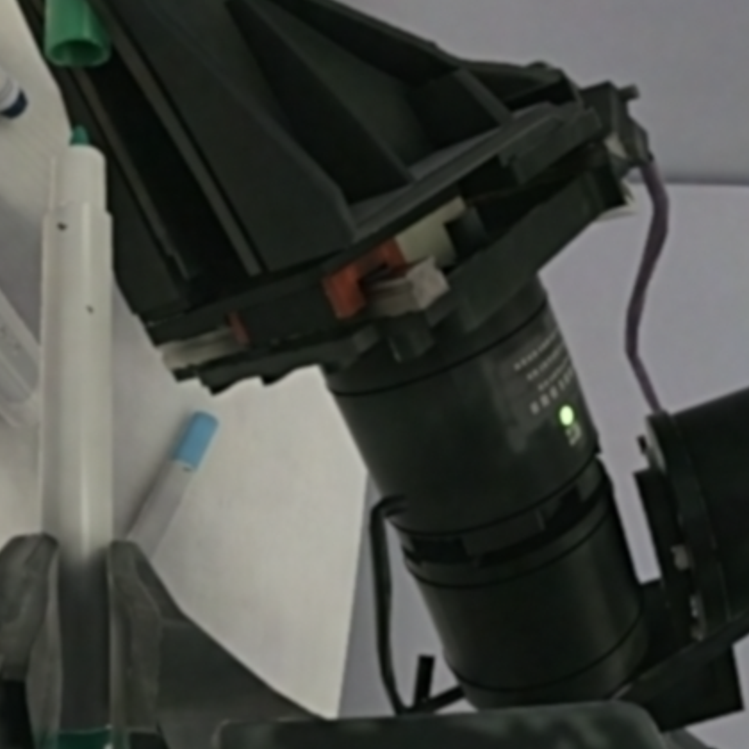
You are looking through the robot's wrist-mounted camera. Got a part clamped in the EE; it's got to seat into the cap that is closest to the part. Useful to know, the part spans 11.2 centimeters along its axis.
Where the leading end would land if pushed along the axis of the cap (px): [79, 60]
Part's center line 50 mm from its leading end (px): [76, 389]
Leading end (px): [78, 127]
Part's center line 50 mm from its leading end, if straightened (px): [77, 393]
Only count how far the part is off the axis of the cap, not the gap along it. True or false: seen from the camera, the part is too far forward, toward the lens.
False
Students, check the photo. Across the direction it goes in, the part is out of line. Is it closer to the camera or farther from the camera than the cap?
Farther
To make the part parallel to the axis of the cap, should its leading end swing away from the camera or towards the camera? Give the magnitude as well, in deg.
Towards, 4.8 deg
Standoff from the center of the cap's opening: 14 mm
